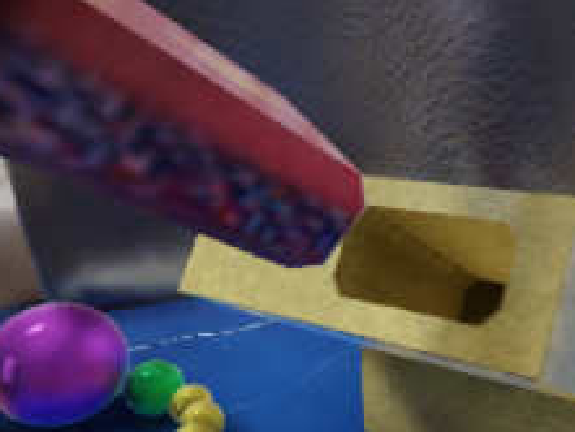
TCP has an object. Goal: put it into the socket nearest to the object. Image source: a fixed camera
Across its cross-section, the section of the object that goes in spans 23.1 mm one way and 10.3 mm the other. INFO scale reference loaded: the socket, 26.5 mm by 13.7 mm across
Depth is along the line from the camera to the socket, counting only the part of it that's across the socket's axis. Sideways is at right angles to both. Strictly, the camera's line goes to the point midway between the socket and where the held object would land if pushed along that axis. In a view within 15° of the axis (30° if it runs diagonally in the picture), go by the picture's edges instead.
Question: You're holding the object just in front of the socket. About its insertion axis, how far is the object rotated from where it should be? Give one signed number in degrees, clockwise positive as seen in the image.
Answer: +28.8°
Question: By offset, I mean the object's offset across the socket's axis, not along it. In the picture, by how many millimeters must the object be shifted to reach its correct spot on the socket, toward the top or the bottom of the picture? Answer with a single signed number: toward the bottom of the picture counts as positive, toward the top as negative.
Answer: +1 mm
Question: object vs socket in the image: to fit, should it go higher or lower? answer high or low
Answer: low
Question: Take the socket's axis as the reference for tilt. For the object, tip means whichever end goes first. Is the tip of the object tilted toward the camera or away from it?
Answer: toward
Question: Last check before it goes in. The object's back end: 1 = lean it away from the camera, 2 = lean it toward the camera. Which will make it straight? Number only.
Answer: 2
